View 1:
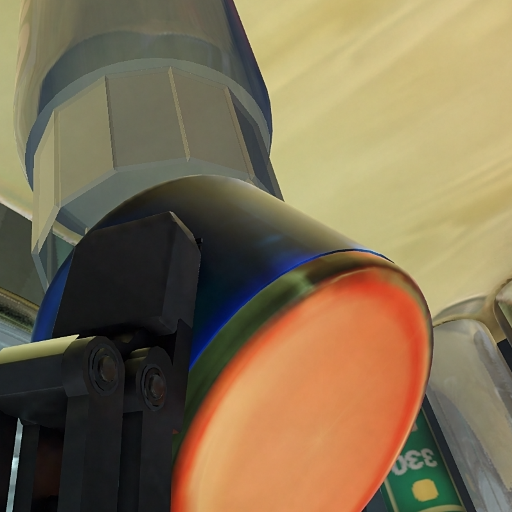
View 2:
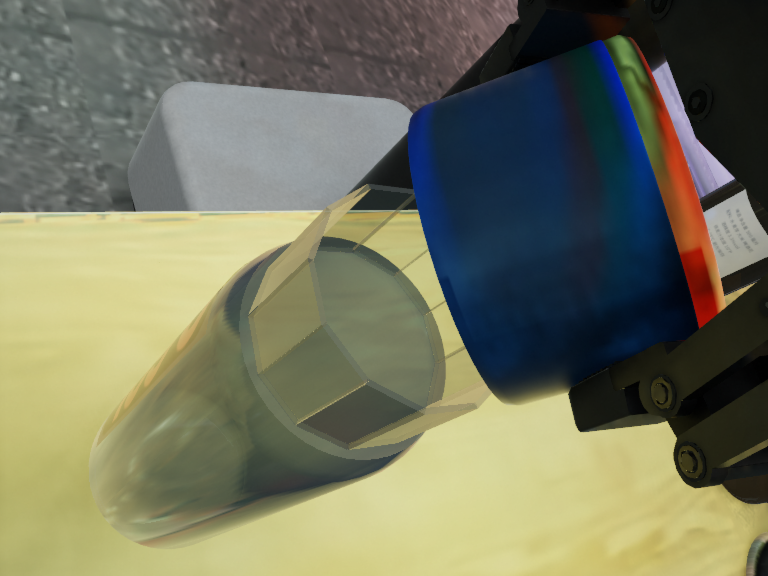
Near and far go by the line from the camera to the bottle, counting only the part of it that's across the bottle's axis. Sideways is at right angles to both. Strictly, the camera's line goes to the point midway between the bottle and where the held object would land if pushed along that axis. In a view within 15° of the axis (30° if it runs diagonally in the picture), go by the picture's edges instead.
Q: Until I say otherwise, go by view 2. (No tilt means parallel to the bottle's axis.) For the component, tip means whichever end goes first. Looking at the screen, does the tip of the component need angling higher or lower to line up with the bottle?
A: Lower
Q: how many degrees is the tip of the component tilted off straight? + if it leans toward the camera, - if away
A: +29°
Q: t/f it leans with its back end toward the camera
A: false
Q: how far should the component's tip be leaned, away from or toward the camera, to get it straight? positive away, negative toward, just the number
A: +29°
